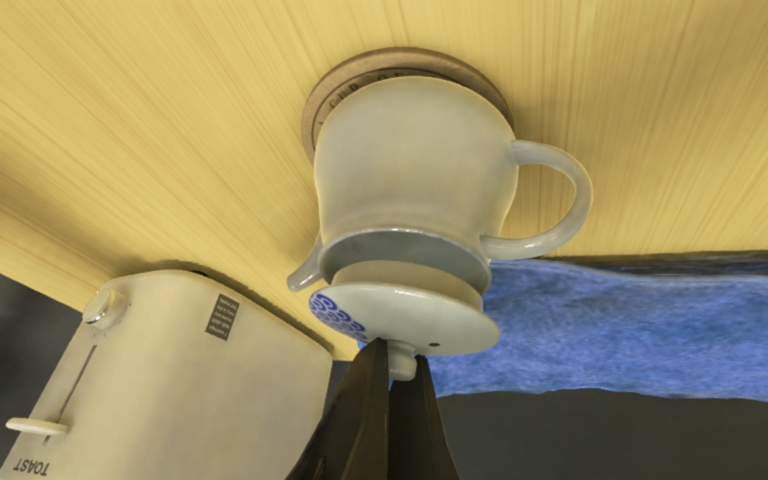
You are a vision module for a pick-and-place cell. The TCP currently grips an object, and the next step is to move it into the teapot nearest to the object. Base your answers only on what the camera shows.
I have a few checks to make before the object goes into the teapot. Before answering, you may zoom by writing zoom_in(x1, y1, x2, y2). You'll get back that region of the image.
zoom_in(260, 120, 590, 450)
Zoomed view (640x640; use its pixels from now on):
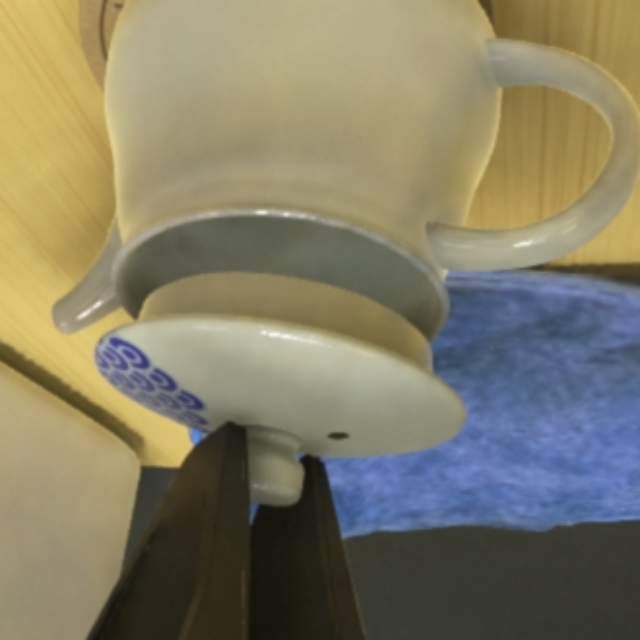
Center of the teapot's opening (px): (276, 307)
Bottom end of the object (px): (284, 336)
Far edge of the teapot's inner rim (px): (270, 370)
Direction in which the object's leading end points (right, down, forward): [0.18, -0.86, 0.48]
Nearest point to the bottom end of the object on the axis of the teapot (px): (273, 340)
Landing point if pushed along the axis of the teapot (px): (287, 303)
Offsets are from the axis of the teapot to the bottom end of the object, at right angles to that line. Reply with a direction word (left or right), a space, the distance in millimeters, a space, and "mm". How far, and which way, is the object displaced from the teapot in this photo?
right 2.0 mm
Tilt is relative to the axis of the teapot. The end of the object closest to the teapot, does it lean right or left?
It leans right.
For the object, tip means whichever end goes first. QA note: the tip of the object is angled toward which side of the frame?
Right
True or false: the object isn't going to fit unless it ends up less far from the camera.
False
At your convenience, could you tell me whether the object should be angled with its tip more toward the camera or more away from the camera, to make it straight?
Away
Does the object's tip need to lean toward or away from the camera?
It needs to lean away from the camera.
